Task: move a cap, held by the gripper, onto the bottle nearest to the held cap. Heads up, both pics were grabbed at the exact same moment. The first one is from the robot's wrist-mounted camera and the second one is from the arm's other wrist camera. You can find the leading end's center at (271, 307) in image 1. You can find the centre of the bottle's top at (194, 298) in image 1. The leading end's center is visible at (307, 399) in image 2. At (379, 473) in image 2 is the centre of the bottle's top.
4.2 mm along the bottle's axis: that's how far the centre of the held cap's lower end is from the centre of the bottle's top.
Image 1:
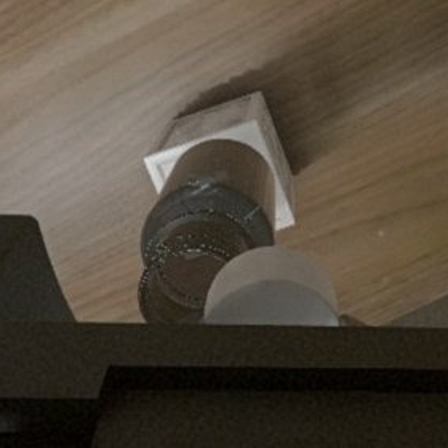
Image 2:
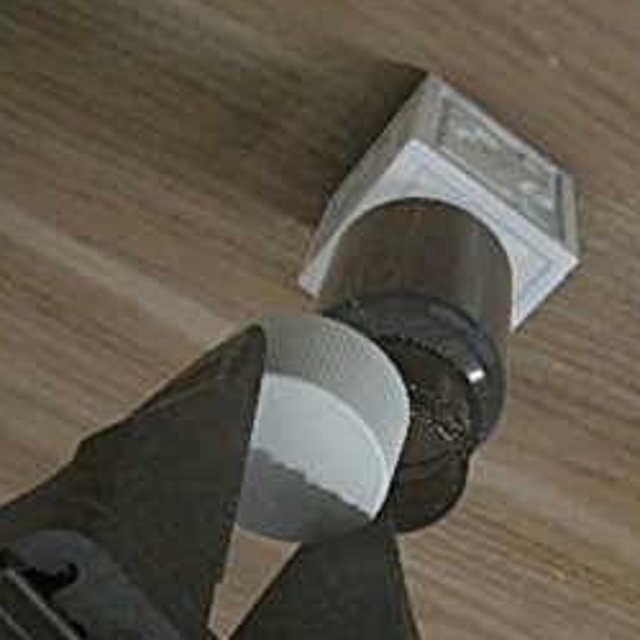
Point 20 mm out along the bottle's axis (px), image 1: (181, 347)
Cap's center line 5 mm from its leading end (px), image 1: (271, 317)
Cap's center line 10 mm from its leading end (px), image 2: (292, 433)
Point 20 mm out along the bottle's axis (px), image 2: (363, 543)
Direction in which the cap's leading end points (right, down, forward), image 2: [0.30, -0.53, 0.79]
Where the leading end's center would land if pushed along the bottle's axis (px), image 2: (311, 386)
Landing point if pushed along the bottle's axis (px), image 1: (271, 298)

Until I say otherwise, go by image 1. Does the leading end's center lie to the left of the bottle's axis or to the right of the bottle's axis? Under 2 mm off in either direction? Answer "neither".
Right

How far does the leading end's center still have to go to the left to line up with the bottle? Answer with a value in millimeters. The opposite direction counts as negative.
22.5

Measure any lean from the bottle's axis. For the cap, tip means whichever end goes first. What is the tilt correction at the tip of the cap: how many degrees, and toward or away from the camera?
5° toward the camera

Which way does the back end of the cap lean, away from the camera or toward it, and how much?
Toward the camera, 5 degrees.

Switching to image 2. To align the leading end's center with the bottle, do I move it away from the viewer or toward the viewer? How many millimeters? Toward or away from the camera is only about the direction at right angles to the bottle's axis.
15.6 mm away

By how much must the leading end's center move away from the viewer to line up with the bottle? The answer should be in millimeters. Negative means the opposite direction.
15.6
